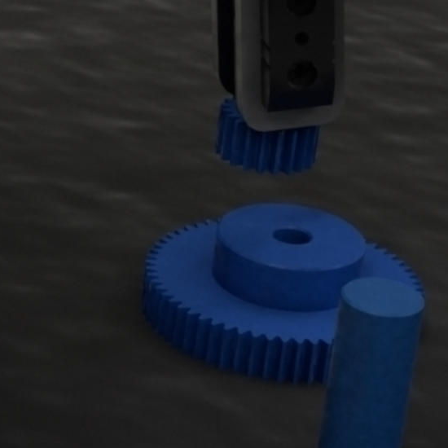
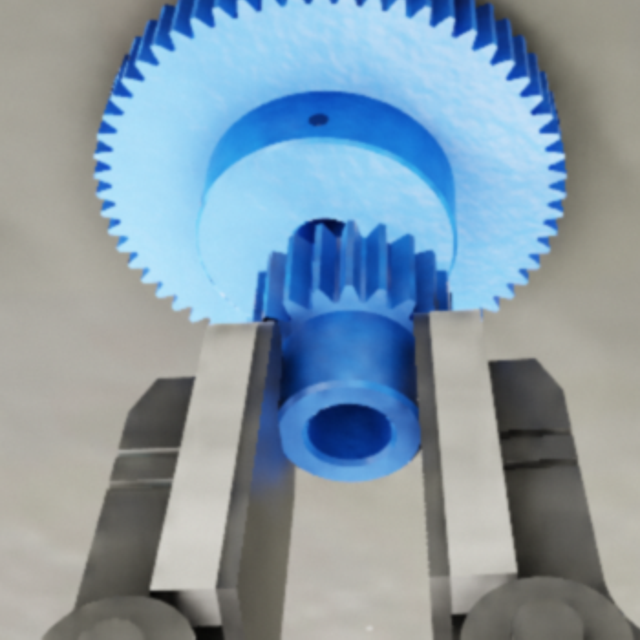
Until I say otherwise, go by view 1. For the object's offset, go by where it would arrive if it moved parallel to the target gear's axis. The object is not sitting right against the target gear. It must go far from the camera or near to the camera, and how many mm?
Near to the camera, by 2 mm.
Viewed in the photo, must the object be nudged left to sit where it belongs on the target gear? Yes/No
No
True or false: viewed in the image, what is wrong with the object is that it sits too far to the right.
False
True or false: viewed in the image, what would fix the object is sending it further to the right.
True
